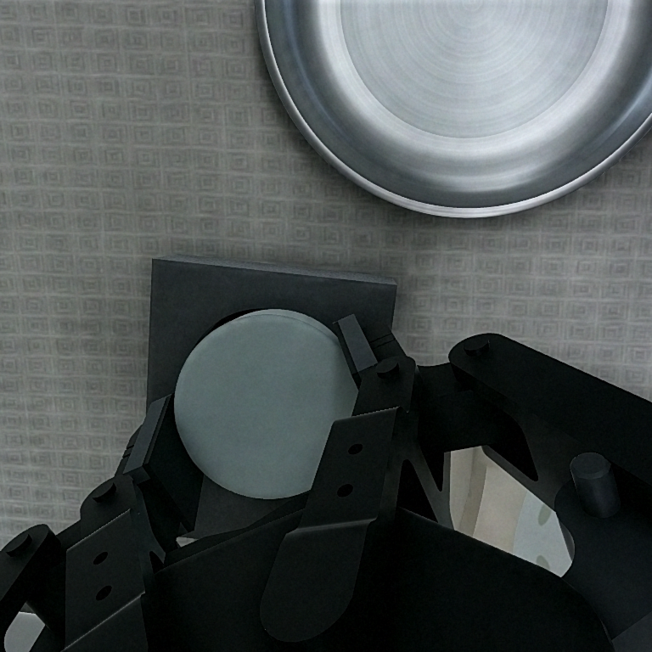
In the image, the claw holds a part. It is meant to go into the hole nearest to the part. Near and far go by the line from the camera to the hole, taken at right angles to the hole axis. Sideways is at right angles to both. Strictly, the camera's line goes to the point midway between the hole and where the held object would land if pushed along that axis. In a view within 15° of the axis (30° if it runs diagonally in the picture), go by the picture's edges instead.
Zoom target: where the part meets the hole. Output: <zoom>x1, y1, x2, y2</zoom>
<zoom>130, 160, 450, 480</zoom>
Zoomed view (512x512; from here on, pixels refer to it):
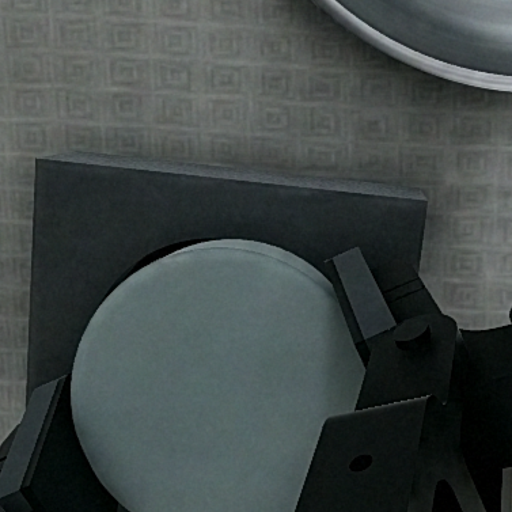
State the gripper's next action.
Swing the part's rear end 6° away from the viewer, pivoting on its leading end. Move the part 0.0037 m to the left and 0.0041 m away from the viewer. Then guide it straight in.
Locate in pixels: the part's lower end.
(233, 370)
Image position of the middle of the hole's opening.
(214, 366)
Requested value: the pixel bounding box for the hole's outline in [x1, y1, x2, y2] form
[87, 239, 343, 486]
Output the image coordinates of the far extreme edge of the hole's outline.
(161, 473)
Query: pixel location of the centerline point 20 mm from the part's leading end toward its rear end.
(221, 395)
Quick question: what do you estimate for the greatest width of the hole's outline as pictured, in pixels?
259 px
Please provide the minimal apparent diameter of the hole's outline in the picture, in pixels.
245 px
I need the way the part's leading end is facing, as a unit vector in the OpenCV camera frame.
[0.01, -0.10, 1.00]
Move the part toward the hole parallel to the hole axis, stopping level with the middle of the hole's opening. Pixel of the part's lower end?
(239, 357)
